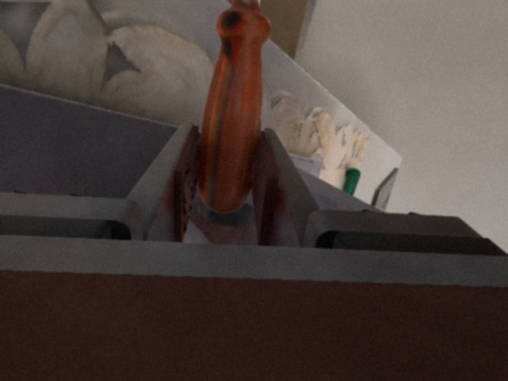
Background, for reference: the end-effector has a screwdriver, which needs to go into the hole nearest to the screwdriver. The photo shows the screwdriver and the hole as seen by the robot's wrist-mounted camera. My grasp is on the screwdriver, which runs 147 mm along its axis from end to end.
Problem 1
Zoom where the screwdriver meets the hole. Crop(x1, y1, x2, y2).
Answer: crop(70, 30, 370, 330)
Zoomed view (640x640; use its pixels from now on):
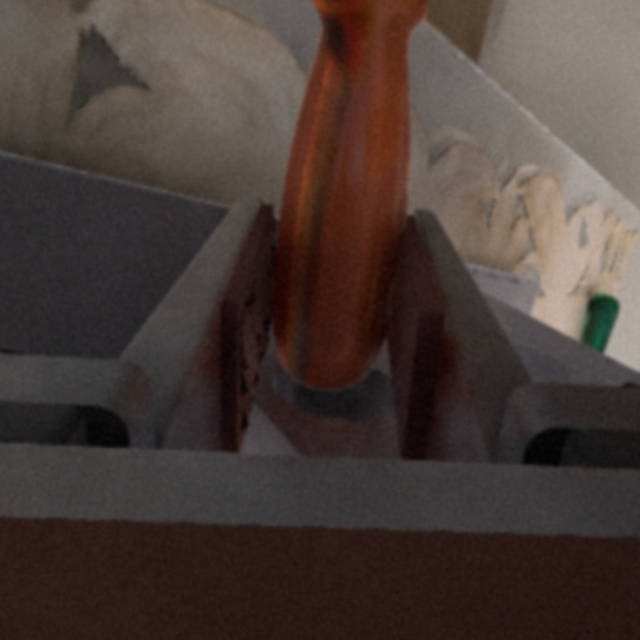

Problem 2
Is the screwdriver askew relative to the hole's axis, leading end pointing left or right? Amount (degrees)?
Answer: right, 1 deg

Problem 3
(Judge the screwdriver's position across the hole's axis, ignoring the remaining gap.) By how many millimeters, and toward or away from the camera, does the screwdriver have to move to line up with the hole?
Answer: 2 mm away from the camera.

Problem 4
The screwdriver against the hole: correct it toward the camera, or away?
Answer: away

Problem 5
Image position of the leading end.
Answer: (323, 380)

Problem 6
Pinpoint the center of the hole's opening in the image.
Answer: (340, 388)

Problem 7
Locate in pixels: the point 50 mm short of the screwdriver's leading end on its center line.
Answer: (360, 78)

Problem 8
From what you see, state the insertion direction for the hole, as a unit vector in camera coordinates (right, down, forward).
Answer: [-0.16, 0.92, 0.36]

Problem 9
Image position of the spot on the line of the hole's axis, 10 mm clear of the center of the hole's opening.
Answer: (348, 336)

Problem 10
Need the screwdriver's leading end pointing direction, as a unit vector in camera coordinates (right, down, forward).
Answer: [-0.15, 0.91, 0.39]

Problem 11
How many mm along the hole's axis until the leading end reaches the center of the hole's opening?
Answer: 2 mm

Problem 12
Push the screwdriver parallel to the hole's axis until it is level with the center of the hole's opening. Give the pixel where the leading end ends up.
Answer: (322, 390)

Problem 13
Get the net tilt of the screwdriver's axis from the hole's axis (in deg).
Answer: 2 deg
